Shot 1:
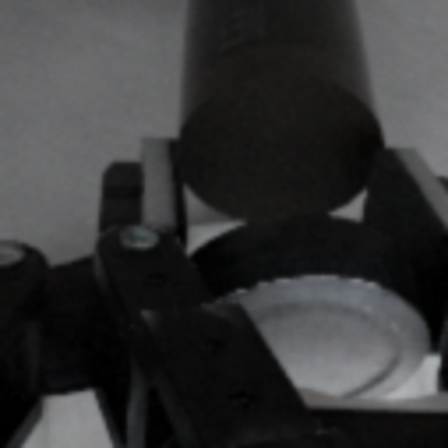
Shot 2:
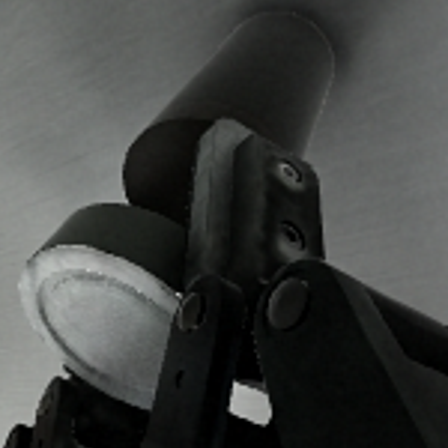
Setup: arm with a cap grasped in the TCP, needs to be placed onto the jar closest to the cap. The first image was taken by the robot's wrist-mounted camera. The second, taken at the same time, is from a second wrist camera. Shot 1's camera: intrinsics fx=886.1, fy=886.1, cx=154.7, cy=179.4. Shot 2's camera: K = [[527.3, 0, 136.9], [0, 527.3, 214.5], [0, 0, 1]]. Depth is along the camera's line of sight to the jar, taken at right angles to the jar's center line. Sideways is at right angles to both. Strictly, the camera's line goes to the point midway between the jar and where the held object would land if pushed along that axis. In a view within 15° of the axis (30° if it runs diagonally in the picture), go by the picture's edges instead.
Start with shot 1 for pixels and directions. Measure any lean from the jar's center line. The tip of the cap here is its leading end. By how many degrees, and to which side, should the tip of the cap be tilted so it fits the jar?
4.2° to the right
